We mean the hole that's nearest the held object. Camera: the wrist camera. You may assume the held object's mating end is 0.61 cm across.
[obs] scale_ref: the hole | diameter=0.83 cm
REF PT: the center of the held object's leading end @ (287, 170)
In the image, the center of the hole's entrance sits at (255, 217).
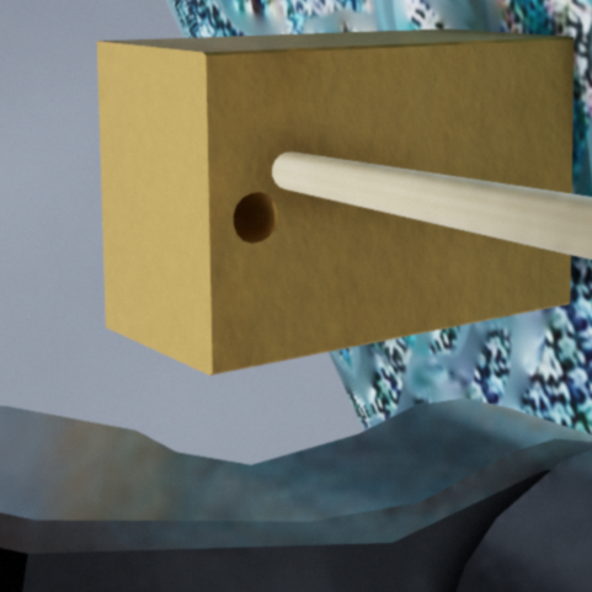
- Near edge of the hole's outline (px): (233, 212)
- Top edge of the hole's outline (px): (262, 192)
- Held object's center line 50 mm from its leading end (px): (444, 200)
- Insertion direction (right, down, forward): [-0.62, -0.11, 0.78]
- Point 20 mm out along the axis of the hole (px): (323, 236)
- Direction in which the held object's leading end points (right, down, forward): [-0.50, -0.07, 0.86]
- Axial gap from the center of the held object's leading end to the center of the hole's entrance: 0.97 cm
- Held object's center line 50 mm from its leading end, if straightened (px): (491, 214)
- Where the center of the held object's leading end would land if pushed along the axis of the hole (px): (255, 163)

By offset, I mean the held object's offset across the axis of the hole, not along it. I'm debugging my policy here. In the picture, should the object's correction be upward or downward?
Downward

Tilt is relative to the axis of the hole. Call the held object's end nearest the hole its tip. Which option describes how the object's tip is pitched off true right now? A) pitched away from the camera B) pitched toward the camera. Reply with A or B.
A

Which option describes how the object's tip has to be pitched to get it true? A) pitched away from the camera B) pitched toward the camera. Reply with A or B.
B

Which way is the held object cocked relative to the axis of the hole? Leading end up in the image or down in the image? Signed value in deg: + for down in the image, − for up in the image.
0

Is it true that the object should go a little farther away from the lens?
Yes

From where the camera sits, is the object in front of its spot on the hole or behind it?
in front
